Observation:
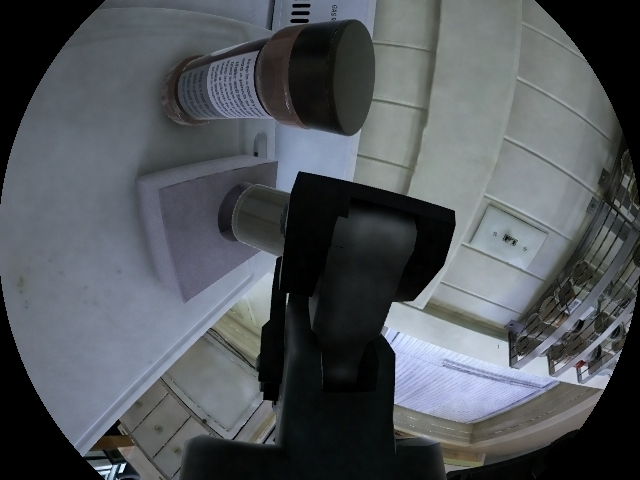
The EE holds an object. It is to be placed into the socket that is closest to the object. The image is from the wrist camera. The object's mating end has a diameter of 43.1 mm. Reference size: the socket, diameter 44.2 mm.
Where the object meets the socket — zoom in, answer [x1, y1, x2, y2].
[190, 160, 310, 280]
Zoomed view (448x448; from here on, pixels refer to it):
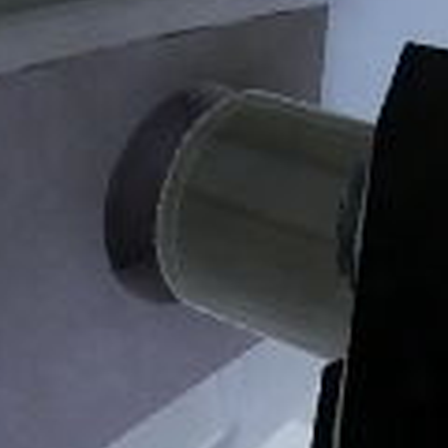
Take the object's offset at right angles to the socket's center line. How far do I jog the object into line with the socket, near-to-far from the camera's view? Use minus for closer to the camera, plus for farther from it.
-2 mm
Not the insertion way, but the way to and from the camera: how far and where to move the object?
2 mm closer to the camera
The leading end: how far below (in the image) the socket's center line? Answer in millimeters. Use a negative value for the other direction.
-2
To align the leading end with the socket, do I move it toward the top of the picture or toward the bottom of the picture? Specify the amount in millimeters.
Down, 2 mm
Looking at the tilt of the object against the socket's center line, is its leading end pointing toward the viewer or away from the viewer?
Toward
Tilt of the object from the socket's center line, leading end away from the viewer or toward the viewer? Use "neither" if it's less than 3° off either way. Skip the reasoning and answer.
Toward
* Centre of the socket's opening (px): [190, 196]
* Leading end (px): [213, 194]
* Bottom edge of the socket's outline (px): [152, 304]
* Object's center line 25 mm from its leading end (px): [325, 232]
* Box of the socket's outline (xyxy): [103, 84, 262, 304]
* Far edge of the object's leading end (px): [256, 210]
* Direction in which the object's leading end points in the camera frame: [-0.93, -0.33, 0.17]
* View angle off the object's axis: 60°
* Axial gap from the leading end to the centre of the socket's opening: 4 mm
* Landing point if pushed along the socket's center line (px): [200, 189]
